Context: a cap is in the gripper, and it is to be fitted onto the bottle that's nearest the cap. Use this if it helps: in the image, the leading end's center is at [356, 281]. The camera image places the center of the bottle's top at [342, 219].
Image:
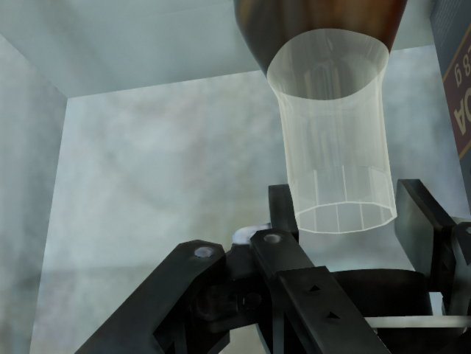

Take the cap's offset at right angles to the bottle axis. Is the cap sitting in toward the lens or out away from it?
in
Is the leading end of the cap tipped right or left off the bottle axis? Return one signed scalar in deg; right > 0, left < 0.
-1
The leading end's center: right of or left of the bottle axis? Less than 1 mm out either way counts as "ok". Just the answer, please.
right
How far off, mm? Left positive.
-2.5 mm
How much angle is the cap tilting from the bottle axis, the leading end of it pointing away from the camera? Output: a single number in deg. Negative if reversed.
0
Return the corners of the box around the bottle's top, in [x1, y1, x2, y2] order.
[289, 202, 397, 233]
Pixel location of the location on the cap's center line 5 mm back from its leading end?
[358, 298]
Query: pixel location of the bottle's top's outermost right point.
[397, 215]
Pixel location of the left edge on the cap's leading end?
[291, 285]
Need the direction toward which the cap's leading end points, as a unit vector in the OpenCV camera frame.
[-0.02, -0.93, 0.38]
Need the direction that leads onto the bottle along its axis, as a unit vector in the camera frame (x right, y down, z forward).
[-0.01, -0.92, 0.38]
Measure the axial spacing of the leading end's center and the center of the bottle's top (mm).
21.4 mm
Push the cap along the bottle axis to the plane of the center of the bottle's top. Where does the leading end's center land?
[349, 216]
